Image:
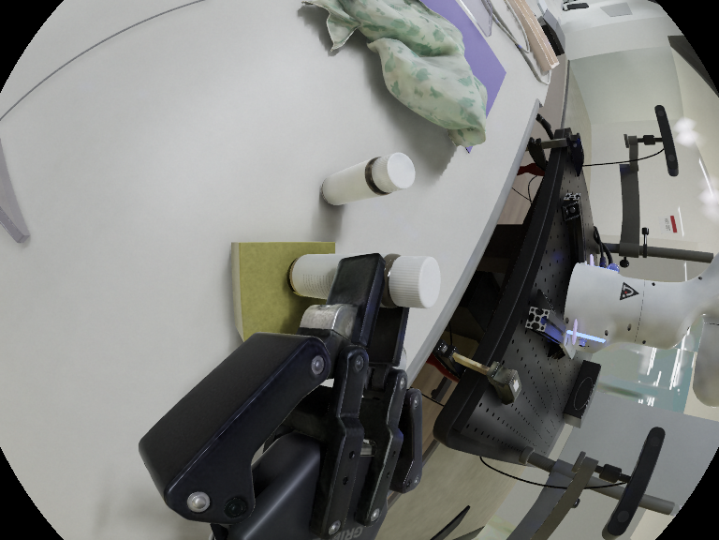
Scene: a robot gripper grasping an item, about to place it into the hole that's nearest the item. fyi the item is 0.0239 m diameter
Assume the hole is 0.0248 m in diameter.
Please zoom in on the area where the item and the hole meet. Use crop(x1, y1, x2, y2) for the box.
crop(220, 150, 480, 410)
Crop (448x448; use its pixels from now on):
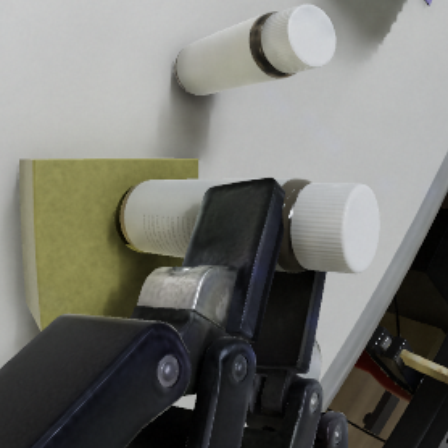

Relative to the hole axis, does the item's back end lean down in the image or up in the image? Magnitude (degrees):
up, 8.2 degrees

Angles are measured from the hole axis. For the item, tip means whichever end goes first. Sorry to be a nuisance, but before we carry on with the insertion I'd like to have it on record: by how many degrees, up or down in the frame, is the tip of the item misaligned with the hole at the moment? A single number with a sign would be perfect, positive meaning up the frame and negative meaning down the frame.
-8.2°

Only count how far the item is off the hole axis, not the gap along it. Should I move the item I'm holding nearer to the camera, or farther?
I should move it farther.

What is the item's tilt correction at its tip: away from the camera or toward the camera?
The tip needs 15.8° away from the camera.

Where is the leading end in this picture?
(145, 215)

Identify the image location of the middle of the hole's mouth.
(149, 217)

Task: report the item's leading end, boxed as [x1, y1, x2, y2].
[118, 181, 171, 250]

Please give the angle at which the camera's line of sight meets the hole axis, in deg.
23.5 degrees

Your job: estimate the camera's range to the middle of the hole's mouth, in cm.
16.5 cm

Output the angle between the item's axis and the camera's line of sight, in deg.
39.5 degrees

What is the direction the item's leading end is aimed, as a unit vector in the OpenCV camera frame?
[-0.77, -0.03, 0.63]

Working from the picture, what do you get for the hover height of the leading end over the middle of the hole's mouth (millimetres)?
4.2 mm

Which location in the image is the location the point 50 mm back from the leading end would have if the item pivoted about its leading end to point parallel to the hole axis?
(223, 239)

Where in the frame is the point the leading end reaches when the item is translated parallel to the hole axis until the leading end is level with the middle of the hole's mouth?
(141, 214)

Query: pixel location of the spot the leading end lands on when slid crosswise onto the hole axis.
(153, 218)
